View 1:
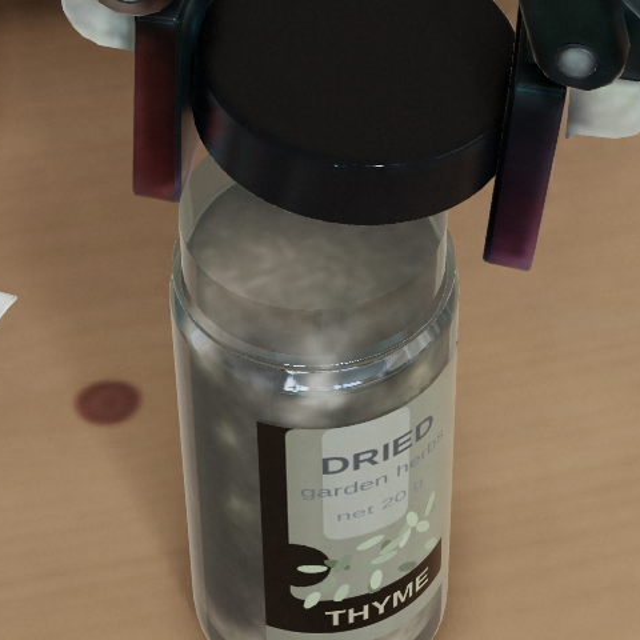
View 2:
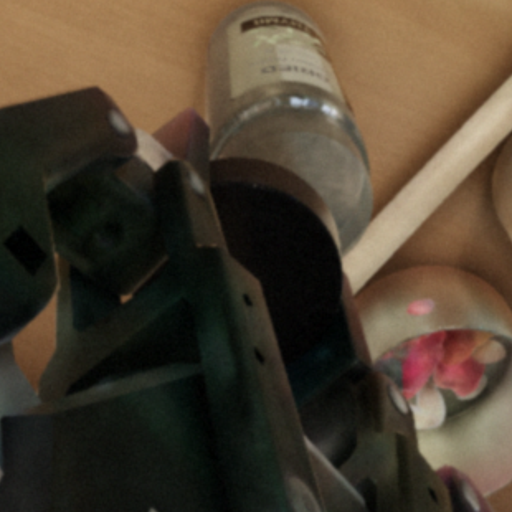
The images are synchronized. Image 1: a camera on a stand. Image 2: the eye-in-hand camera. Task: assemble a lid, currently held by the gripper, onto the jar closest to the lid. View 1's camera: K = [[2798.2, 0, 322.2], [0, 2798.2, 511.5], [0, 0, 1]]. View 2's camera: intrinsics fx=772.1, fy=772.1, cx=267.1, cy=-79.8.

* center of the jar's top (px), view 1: (312, 210)
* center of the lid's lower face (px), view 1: (353, 109)
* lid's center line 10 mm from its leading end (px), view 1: (360, 54)
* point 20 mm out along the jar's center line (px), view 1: (310, 99)
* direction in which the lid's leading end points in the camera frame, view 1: [-0.08, 0.62, 0.78]
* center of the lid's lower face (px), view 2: (238, 251)
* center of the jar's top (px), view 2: (293, 205)
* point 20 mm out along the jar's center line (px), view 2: (304, 264)
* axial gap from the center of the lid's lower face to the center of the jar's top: 6 mm
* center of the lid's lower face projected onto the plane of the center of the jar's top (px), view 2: (237, 234)
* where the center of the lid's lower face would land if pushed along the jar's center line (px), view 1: (353, 141)
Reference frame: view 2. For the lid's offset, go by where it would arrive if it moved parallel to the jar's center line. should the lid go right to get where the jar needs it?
yes
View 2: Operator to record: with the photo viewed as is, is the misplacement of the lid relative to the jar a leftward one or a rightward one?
Leftward
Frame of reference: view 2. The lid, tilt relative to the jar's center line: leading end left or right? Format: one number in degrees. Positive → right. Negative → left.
4
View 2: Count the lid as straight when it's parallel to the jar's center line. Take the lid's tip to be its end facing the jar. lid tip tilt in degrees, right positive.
4
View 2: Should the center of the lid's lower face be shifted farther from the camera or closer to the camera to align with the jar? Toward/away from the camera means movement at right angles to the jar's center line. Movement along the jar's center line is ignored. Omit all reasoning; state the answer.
closer
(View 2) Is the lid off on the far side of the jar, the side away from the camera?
Yes
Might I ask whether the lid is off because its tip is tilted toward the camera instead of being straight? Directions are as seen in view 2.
No
